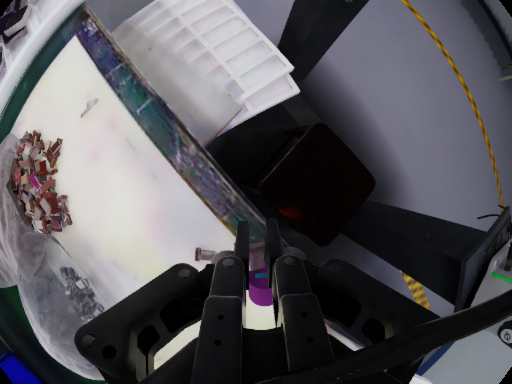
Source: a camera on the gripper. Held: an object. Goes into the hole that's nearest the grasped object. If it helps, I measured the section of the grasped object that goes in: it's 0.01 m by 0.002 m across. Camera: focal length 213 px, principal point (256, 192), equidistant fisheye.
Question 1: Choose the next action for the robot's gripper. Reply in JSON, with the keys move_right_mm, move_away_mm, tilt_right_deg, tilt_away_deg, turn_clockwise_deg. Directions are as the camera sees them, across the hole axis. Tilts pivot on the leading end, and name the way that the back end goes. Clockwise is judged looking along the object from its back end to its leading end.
{"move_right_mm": 4.9, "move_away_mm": 0.6, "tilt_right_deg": -1, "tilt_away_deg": -11, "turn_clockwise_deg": 14}
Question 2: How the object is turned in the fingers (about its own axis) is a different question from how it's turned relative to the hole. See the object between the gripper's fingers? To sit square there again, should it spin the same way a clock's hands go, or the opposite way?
It should spin the same way as a clock's hands, by 19°.
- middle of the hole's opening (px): (264, 274)
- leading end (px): (256, 269)
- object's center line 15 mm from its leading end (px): (256, 250)
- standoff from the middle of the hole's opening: 8 mm
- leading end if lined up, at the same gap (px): (264, 267)
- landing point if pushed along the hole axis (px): (257, 275)
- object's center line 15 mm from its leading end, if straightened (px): (255, 253)
